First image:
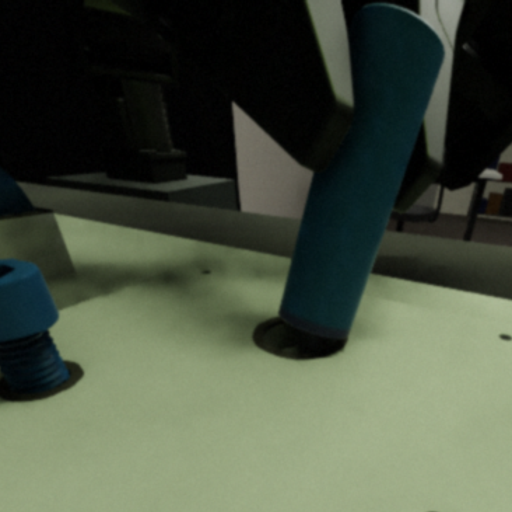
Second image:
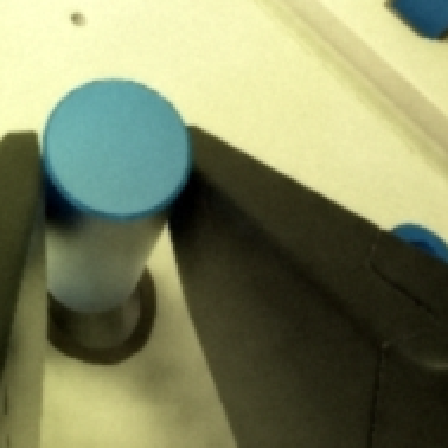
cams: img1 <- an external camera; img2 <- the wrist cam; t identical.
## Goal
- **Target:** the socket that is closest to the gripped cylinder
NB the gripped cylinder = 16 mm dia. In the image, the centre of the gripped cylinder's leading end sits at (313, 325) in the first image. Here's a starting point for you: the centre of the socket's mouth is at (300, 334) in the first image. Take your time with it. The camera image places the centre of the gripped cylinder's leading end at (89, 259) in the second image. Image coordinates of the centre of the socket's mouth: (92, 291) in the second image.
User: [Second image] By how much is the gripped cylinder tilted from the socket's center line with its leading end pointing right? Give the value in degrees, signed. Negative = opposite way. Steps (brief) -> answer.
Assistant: Leading end at (89, 259)
30 mm back along its center line: (103, 200)
If it were straight, that would be at (174, 181)
The difference has a component of 68.4 px left
At about 7.25 px/mm, that's 68.4 / 7.25 = 9.4 mm
Its back end leans asin(9.4 / 30) = 18° that way, so its leading end points right
Answer: 18
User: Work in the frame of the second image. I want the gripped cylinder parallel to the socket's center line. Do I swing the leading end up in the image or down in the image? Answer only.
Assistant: Down
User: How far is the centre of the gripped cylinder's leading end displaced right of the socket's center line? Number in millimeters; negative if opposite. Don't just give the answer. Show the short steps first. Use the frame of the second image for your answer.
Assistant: Leading end at (89, 259), socket at (92, 291)
Gap along the axis ≈ 3.6 mm
Pushed straight in, it lands at (81, 267)
Its miss has a component of 10.4 px left
Scale that way ≈ 5.93 px/mm
Offset = 10.4 / 5.93 = 1.8 mm
Answer: -1.8
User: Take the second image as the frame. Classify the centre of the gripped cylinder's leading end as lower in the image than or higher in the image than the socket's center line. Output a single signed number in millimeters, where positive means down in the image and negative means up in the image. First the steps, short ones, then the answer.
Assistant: Leading end at (89, 259), socket at (92, 291)
Gap along the axis ≈ 3.6 mm
Pushed straight in, it lands at (81, 267)
Its miss has a component of 22.9 px up in the image
Scale that way ≈ 6.39 px/mm
Offset = 22.9 / 6.39 = 3.6 mm
Answer: -3.6
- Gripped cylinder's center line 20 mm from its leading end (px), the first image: (342, 228)
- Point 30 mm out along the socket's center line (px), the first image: (301, 180)
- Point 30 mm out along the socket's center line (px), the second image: (178, 219)
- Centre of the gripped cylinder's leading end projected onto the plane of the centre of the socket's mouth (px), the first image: (313, 340)
